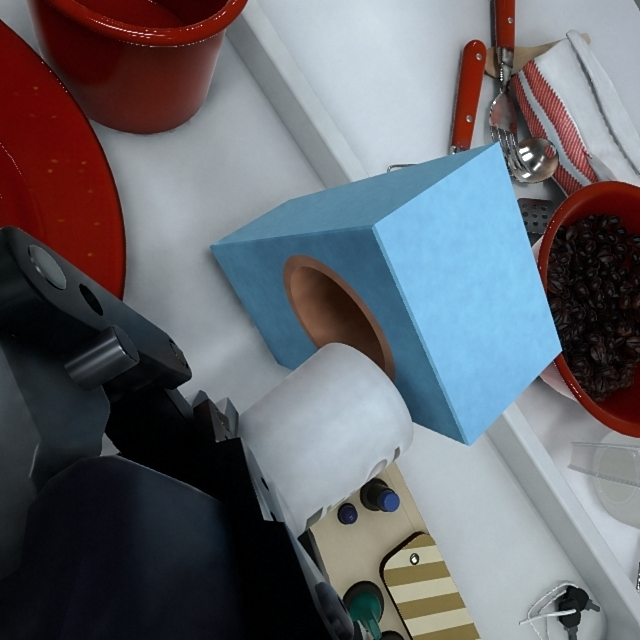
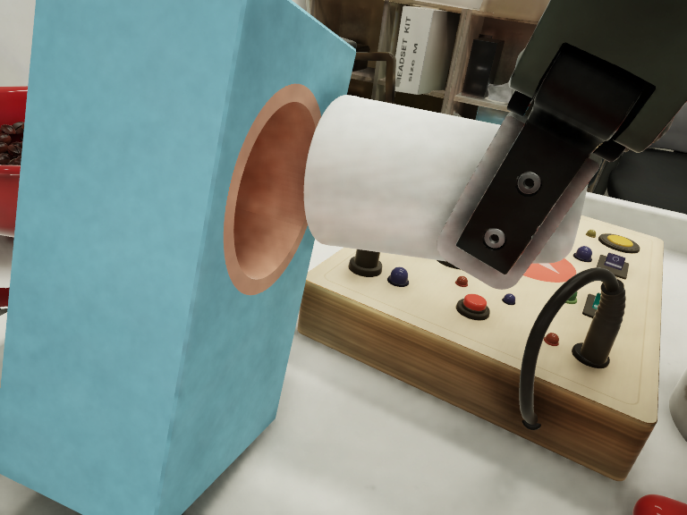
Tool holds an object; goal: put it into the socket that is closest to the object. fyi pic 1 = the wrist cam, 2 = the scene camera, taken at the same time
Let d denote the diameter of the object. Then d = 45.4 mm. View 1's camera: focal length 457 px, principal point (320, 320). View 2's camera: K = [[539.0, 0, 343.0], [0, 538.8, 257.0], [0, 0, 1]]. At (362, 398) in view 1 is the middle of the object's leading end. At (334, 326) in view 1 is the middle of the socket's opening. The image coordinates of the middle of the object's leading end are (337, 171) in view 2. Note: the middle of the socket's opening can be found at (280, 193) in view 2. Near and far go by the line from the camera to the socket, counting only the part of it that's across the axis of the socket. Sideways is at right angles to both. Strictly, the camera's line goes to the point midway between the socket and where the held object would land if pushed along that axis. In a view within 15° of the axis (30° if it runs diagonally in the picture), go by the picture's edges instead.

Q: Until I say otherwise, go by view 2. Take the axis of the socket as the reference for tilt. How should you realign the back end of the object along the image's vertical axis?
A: Tilt it down
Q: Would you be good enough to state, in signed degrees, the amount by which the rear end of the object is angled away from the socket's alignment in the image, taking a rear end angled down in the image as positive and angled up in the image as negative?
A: -4.3°
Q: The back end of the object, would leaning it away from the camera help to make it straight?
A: Yes
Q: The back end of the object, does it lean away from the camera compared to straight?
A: No
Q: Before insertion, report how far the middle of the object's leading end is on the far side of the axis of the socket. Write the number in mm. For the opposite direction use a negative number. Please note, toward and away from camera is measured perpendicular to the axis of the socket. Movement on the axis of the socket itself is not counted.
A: 24.3
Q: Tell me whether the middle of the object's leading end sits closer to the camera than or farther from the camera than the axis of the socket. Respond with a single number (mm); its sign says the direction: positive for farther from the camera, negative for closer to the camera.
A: 24.3
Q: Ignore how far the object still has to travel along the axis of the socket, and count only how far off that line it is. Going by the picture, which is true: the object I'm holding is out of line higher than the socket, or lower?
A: higher
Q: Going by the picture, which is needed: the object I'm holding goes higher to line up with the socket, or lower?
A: lower
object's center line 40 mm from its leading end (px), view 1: (273, 470)
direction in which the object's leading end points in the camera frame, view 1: [0.74, -0.48, 0.48]
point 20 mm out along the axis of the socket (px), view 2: (350, 212)
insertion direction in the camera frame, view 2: [-0.93, -0.28, 0.25]
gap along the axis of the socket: 6.2 mm
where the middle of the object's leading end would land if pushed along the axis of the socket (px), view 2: (319, 167)
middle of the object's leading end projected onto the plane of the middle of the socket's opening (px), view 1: (375, 387)
